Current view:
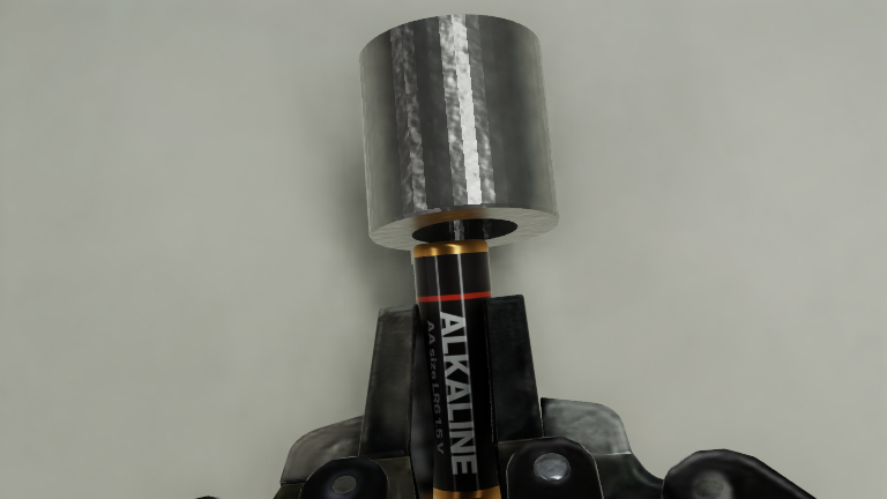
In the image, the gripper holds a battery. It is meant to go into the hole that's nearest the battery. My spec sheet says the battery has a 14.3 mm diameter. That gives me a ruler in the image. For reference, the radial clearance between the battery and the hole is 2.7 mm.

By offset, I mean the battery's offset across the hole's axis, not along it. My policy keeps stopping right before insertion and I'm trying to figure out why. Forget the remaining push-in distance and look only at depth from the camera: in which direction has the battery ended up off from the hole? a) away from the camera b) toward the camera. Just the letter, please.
a
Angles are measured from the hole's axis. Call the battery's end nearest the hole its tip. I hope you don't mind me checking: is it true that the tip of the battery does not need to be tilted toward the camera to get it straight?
Yes
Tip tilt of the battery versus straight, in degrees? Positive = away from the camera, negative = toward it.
-9.6°
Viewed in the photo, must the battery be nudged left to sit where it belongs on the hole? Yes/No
No
